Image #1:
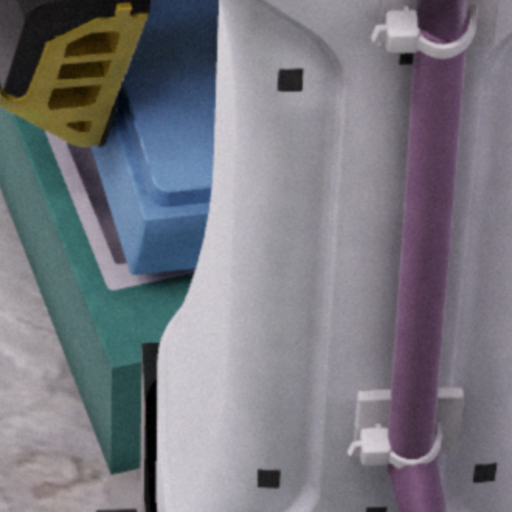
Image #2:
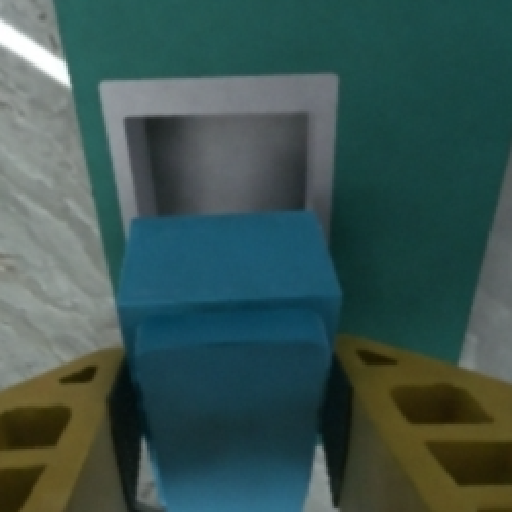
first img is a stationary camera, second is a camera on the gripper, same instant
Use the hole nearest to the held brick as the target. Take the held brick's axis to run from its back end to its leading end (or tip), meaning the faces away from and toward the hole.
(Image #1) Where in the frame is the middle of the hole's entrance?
(149,140)
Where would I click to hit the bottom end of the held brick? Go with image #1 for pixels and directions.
(165,149)
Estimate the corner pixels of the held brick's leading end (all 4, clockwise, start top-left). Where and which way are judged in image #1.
(58,42), (198,28), (275,259), (130,276)
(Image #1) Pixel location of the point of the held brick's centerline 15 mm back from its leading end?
(176,104)
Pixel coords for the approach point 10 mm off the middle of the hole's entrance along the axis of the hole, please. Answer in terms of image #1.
(149,107)
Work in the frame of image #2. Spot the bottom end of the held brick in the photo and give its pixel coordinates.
(226,333)
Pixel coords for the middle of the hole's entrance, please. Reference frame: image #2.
(226,264)
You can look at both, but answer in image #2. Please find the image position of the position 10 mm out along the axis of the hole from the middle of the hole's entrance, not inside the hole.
(223,296)
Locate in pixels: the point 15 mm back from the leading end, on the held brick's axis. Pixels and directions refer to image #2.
(230,401)
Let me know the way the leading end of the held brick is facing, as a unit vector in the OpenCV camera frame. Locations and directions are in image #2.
[-0.03, -0.58, 0.81]
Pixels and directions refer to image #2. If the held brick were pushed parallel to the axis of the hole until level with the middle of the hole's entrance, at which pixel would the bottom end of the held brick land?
(229,306)
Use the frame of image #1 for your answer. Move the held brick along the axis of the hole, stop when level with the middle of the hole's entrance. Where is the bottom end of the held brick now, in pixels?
(164,176)
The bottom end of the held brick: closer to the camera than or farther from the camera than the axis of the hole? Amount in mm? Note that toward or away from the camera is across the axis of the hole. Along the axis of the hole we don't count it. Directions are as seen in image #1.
10.9 mm closer
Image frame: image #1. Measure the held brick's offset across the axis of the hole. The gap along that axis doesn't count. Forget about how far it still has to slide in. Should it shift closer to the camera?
No
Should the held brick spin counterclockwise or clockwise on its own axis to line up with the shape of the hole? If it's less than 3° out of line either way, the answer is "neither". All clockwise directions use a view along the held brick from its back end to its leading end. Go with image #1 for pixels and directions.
neither
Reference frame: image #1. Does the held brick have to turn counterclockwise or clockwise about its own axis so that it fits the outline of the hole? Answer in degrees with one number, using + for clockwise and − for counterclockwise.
-2
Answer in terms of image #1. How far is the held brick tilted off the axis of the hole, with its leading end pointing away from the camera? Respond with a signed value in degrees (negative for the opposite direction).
+5
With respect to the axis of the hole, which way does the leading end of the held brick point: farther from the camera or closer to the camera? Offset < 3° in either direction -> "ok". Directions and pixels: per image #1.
Farther
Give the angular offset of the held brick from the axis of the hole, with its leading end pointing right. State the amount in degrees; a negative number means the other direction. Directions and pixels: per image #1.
-8
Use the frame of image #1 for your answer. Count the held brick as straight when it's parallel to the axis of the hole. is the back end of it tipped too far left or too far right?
right
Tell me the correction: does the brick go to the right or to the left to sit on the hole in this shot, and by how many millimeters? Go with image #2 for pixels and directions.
To the left, 1.4 millimeters
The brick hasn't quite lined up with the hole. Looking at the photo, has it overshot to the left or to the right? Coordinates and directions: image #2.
It has overshot to the right.
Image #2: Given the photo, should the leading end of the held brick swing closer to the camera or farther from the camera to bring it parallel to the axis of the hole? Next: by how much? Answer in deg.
7° farther
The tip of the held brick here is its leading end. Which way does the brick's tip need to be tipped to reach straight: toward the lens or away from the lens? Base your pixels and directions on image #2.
Away from the lens, by 7°.
